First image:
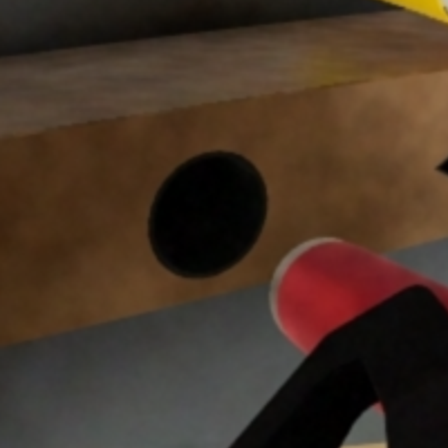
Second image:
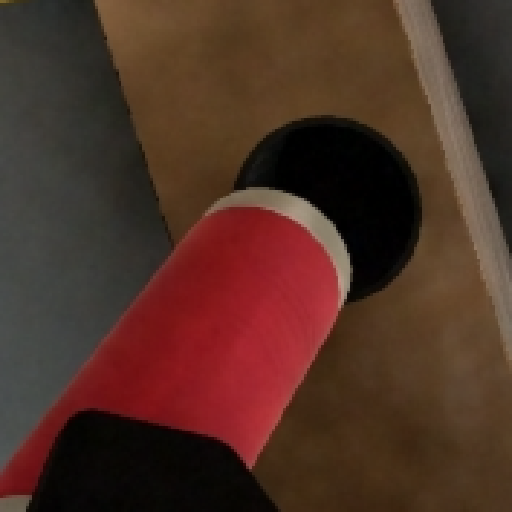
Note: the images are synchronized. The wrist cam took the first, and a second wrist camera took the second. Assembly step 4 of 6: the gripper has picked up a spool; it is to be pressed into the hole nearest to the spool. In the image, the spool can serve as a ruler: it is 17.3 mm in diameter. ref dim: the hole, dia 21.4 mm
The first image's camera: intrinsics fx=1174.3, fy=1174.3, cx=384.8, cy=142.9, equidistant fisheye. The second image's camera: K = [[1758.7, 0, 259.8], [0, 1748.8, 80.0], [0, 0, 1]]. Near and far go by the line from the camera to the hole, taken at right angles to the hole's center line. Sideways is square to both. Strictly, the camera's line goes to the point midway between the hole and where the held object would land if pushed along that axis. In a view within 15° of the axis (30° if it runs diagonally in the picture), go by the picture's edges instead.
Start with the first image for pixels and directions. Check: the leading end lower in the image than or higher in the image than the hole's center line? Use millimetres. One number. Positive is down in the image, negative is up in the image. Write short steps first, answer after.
Leading end at (322,292), hole at (209,216)
Gap along the axis ≈ 34.7 mm
Pushed straight in, it lands at (211,213)
Its miss has a component of 3.6 px up in the image
Scale that way ≈ 5.78 px/mm
Offset = 3.6 / 5.78 = 0.6 mm
=> -0.6
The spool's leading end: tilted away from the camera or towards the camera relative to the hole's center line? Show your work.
If it were straight, the spool would be seen about 43° from end-on
It's seen about 22° from end-on
Its tail end leans 43 - 22 = 21° towards the camera, so its leading end points away from the camera
=> away
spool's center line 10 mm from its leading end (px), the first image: (345,306)
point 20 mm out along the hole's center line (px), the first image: (269,259)
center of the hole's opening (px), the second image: (326,210)
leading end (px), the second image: (273,259)
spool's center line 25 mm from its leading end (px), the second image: (186,388)
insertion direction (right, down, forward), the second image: [0.18, -0.08, 0.98]
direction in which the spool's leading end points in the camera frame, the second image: [0.32, -0.39, 0.86]
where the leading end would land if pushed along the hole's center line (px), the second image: (321,208)
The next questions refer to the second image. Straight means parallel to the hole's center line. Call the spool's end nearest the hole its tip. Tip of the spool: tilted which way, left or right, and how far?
9° to the right
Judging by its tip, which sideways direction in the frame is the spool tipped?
Right
